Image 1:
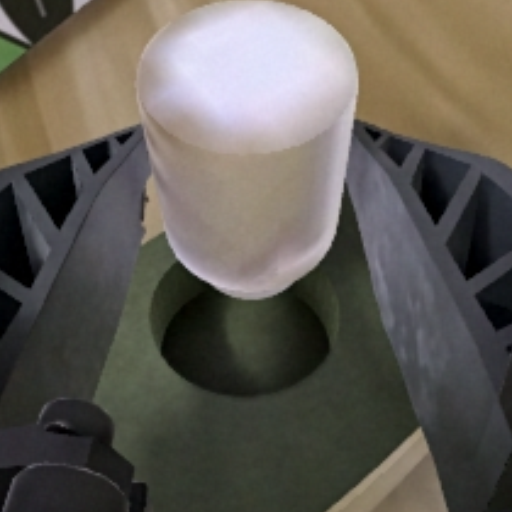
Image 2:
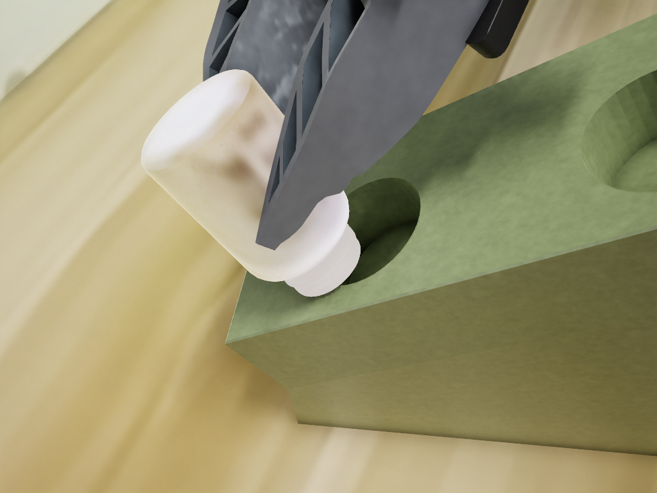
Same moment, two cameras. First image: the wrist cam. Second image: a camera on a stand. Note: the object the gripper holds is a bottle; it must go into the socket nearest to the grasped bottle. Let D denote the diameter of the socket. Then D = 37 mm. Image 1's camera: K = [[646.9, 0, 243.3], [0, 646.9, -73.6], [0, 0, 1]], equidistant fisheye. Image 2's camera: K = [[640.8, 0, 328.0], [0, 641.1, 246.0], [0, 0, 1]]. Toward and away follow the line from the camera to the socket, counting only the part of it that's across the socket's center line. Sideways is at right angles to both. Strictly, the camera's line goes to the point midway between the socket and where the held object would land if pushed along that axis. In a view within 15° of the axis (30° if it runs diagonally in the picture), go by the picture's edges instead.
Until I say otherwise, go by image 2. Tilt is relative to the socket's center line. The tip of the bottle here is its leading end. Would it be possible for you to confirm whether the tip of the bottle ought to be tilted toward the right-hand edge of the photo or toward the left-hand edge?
It ought to be tilted toward the right-hand edge.

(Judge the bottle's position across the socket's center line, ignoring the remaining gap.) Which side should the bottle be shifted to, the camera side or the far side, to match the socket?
The far side, 0.8 mm.

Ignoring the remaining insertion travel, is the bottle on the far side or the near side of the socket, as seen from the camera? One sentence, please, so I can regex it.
It is on the near side.

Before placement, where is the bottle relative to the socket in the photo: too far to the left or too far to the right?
It's too far to the left.

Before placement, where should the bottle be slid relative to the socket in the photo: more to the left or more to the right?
It should be slid more to the right.
